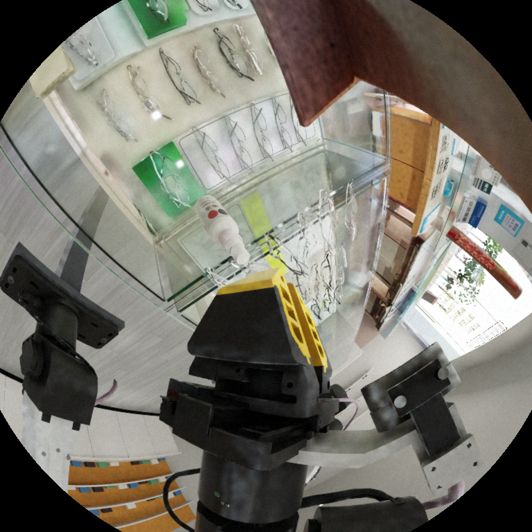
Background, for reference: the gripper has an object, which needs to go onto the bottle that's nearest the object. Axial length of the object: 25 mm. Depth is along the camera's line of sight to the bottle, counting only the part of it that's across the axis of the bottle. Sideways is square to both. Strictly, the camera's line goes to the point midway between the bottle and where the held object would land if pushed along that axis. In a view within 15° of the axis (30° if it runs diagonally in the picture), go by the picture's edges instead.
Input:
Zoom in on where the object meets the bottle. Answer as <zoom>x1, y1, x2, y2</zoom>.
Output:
<zoom>220, 200, 320, 300</zoom>
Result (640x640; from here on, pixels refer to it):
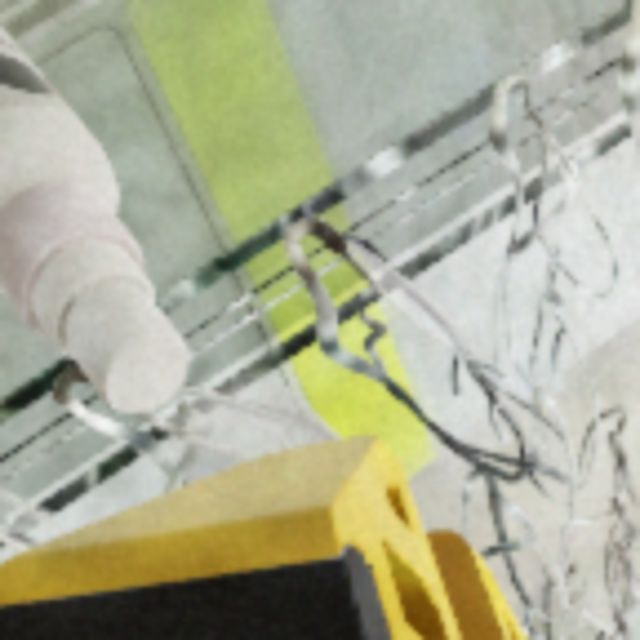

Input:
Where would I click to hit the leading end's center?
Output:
(243, 441)

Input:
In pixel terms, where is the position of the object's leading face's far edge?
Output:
(273, 481)

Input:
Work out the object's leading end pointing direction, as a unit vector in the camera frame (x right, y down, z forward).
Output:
[-0.50, -0.48, 0.72]

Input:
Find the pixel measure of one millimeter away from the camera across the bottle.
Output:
5.6

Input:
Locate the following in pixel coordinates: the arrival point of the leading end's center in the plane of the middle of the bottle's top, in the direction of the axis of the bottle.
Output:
(177, 353)

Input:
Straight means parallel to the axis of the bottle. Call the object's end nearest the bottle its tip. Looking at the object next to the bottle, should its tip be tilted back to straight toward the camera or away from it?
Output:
Its tip should be tilted back toward the camera.

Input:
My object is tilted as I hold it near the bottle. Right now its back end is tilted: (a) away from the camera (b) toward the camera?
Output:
b

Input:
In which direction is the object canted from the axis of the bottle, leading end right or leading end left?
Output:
left

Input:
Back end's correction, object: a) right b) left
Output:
b

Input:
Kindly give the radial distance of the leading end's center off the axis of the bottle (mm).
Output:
4.7 mm
